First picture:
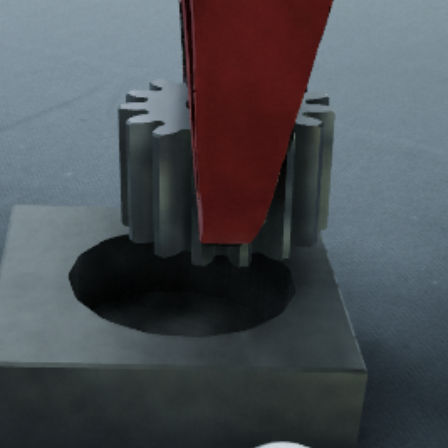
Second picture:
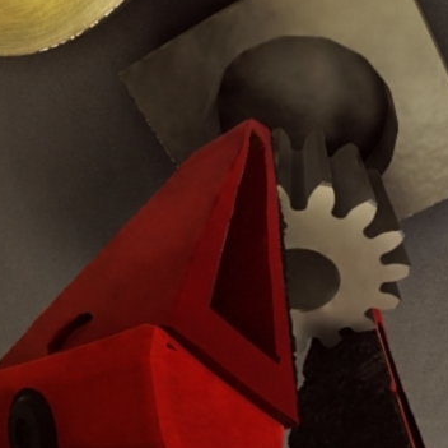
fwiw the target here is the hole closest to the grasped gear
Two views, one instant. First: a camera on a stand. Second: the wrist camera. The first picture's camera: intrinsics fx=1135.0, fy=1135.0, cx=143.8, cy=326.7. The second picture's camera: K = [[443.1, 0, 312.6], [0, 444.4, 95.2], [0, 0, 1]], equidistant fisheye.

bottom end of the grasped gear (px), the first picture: (223, 222)
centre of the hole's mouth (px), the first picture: (182, 278)
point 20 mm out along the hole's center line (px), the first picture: (187, 185)
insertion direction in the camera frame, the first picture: [-0.03, 0.86, 0.51]
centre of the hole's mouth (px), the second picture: (300, 133)
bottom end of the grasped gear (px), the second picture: (295, 211)
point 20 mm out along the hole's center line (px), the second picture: (296, 174)
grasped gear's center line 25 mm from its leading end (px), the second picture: (297, 280)
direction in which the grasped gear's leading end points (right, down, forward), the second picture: [-0.04, -0.28, 0.96]
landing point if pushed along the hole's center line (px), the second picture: (296, 199)
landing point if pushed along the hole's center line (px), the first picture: (222, 245)

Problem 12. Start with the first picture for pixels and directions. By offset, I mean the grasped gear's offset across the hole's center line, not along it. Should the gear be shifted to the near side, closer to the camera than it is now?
Yes

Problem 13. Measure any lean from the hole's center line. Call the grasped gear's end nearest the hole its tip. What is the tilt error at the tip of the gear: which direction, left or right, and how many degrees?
Right, 3°

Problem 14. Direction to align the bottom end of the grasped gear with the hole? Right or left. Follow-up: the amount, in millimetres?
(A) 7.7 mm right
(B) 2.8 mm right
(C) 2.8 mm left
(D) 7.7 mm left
D

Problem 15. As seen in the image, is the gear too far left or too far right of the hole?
Too far right

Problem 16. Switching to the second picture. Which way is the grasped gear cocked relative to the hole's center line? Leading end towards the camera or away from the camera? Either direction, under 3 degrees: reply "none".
none

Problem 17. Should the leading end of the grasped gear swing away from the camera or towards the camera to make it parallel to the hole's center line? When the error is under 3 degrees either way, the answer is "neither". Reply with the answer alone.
neither
